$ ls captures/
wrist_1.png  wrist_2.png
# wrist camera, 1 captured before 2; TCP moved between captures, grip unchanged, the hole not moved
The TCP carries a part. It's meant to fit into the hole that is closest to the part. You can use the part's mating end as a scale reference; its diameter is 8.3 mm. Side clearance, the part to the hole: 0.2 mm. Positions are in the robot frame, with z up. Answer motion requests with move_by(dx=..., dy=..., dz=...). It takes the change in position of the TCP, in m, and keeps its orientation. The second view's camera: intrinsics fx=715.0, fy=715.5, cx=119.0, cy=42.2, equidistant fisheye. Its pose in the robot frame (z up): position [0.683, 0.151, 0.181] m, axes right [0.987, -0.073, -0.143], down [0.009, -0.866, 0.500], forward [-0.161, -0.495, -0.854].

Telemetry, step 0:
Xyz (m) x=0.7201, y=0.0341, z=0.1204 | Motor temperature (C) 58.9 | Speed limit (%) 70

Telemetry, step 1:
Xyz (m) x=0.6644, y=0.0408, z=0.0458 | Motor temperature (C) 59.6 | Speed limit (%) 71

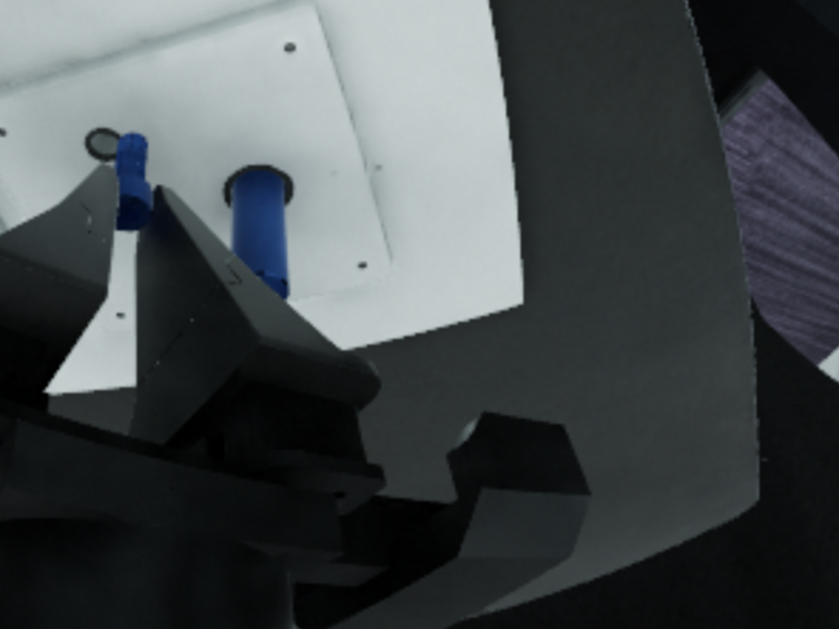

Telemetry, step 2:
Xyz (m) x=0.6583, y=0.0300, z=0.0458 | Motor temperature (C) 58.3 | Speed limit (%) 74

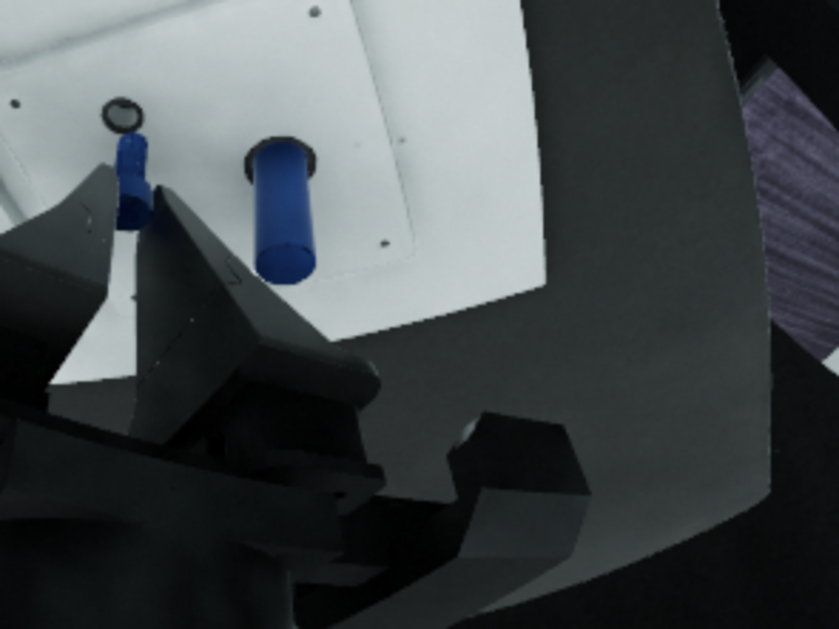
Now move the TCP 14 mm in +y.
move_by(dx=0.0000, dy=0.0140, dz=0.0000)
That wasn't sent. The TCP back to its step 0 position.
move_by(dx=0.0618, dy=0.0041, dz=0.0746)
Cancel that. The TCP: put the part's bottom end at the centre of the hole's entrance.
move_by(dx=-0.0043, dy=0.0013, dz=-0.0110)
